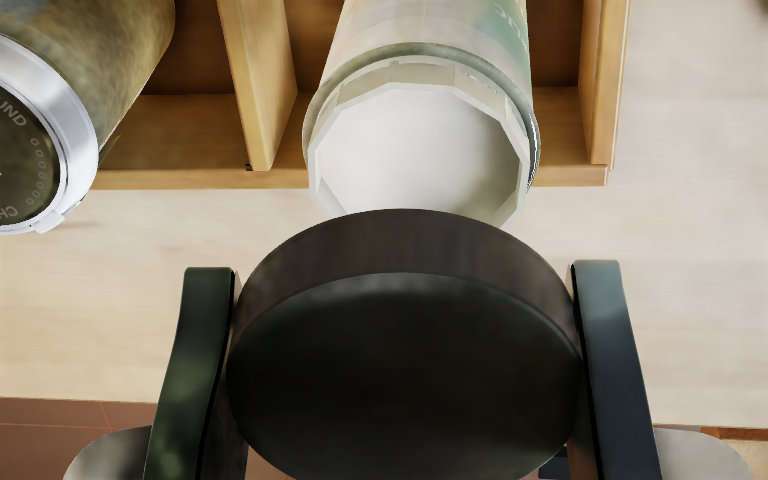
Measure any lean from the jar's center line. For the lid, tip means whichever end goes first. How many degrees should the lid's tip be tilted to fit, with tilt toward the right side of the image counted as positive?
4°
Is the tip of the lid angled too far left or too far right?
Too far left
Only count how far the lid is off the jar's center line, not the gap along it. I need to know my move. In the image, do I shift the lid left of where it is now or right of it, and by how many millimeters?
Left of it, 0.7 mm
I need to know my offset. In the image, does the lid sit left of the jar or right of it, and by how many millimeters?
Right of it, 0.7 mm
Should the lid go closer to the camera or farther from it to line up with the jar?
Farther
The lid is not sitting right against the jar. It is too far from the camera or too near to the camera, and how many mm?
Too near to the camera, by 7.5 mm.
